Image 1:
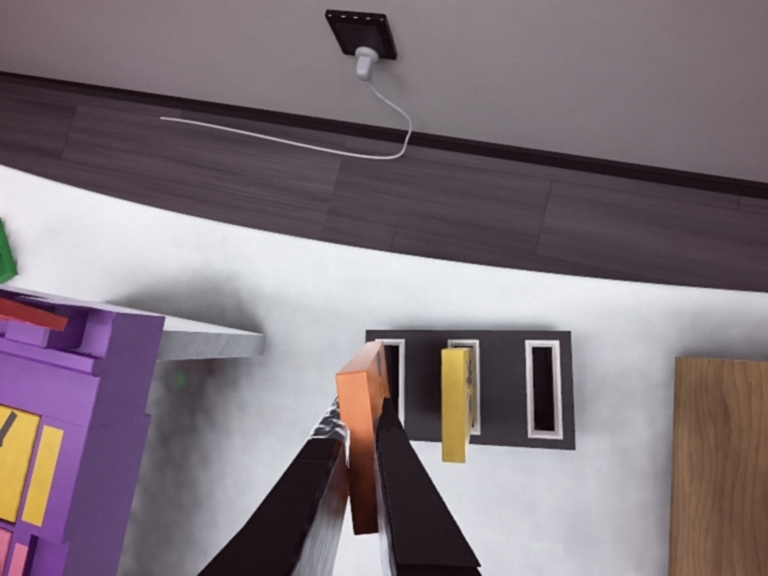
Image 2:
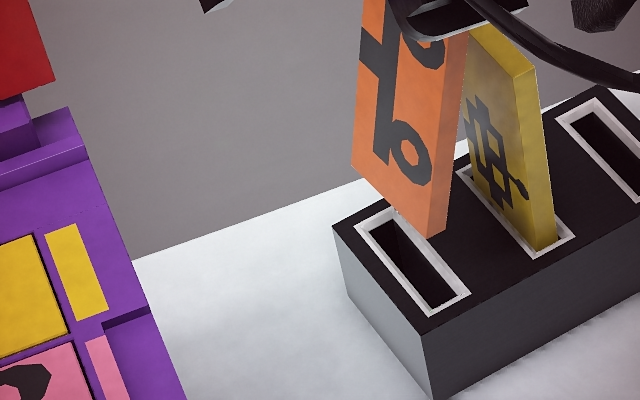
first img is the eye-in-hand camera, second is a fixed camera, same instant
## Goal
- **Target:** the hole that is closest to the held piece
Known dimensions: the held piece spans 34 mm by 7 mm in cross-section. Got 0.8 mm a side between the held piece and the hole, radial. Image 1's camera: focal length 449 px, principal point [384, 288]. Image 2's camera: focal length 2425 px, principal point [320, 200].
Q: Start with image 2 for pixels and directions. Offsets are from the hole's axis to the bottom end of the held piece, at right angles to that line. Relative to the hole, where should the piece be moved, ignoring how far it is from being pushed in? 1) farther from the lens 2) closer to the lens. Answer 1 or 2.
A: 2
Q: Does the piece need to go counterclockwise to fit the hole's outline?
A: No
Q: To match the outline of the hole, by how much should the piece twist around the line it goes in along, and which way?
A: Clockwise, 7°.
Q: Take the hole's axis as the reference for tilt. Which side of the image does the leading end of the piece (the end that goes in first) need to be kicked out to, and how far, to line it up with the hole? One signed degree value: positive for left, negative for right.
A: -12°
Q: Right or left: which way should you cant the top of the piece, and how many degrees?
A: Left, 12 degrees
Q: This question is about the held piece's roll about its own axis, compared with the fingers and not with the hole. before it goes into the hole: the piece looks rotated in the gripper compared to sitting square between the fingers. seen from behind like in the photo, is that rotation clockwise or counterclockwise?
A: counterclockwise
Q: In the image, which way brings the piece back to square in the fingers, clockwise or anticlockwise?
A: clockwise
